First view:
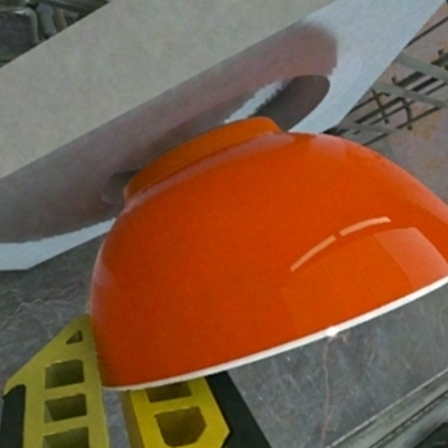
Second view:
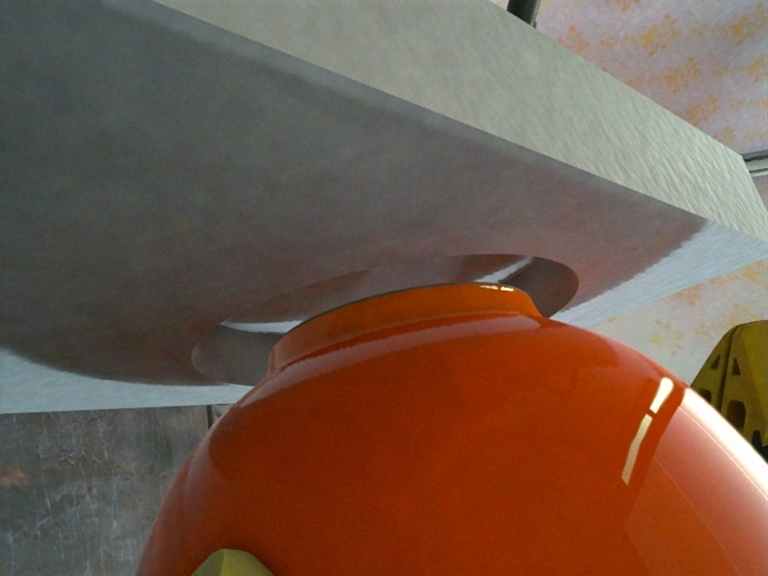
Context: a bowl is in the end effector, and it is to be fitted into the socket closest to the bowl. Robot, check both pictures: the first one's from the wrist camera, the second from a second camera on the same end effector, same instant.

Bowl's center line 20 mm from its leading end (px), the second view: (422,429)

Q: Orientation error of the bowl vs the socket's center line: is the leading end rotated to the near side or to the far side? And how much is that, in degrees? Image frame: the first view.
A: 1° to the far side
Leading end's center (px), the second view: (401,332)
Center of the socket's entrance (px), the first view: (209,152)
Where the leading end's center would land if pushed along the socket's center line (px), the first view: (191,152)
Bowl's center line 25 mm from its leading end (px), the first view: (223,227)

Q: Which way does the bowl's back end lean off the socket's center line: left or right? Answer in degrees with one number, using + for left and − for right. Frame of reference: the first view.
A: +1
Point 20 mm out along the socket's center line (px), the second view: (407,424)
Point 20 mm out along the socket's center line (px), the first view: (231,202)
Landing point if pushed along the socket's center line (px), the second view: (398,318)
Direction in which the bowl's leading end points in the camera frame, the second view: [-0.20, -0.92, 0.35]
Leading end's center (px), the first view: (195,160)

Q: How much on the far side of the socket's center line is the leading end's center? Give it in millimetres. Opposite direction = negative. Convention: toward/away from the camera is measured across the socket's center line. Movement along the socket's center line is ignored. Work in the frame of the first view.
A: -10.5

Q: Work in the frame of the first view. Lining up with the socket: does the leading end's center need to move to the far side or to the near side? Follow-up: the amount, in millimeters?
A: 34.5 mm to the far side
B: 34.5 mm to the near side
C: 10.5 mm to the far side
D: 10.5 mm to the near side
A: C

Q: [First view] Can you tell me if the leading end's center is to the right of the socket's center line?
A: No

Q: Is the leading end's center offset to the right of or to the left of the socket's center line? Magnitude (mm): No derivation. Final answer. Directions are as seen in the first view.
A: 5.5 mm left
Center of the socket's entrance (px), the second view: (389,335)
